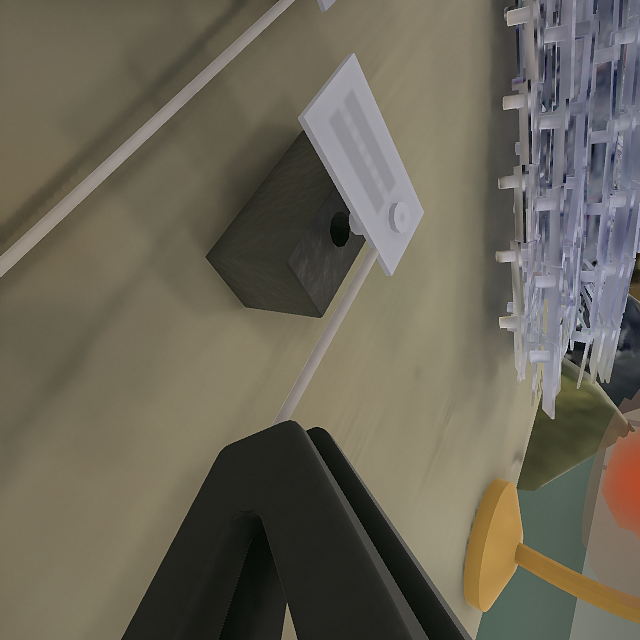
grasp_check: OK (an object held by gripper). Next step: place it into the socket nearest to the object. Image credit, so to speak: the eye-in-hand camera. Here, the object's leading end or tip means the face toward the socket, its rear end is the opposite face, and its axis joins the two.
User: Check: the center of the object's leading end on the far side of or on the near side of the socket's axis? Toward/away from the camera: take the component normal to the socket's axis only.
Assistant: far side
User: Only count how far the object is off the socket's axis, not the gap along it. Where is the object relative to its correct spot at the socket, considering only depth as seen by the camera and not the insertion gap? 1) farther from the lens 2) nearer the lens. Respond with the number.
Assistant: 1
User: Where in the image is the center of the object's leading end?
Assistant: [356, 221]
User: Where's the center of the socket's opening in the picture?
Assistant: [340, 229]
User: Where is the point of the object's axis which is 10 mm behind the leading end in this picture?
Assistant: [394, 218]
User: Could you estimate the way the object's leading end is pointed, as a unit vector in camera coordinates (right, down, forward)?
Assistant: [-0.76, -0.06, 0.64]
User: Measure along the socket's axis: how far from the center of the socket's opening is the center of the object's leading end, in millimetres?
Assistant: 3.1 mm
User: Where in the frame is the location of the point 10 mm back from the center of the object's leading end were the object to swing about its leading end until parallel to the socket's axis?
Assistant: [395, 221]
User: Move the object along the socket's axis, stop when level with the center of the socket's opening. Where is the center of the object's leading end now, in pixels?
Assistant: [345, 221]
